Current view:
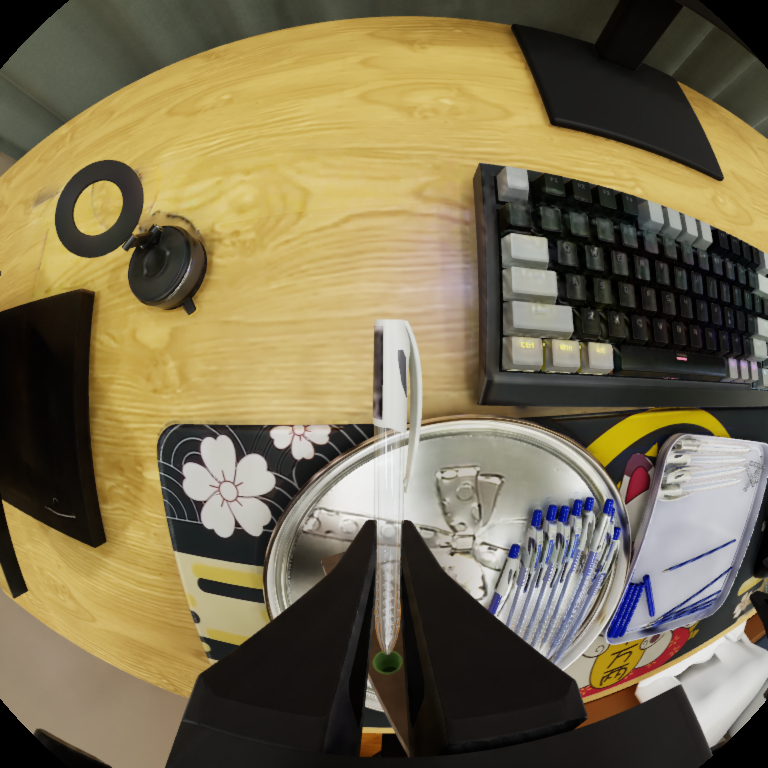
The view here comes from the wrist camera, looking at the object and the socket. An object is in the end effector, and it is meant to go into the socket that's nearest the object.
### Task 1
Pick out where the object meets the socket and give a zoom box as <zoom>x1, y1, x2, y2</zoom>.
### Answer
<zoom>340, 570, 440, 670</zoom>
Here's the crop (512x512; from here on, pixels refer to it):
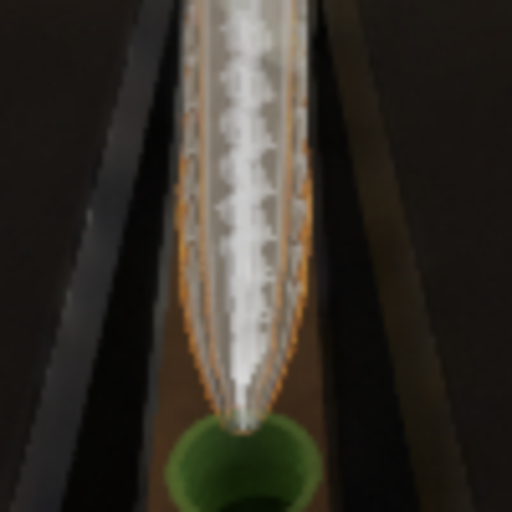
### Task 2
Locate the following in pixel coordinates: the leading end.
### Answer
(241, 419)
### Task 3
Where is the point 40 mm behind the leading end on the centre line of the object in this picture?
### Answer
(246, 96)
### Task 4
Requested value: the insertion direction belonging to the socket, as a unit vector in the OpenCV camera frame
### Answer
[0.09, 0.94, 0.33]
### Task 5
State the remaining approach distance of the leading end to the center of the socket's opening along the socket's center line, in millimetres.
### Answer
0.5 mm
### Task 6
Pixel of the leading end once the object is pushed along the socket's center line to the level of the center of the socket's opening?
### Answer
(241, 422)
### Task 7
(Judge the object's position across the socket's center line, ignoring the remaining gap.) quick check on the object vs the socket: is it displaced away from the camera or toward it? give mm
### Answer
away from the camera, 4.7 mm
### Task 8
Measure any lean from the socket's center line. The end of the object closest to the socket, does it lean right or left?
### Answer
It leans left.
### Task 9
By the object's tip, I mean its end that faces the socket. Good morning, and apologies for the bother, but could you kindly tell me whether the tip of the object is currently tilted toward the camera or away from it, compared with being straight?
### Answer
Toward
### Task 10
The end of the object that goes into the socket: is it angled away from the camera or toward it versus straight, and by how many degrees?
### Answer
Toward the camera, 8°
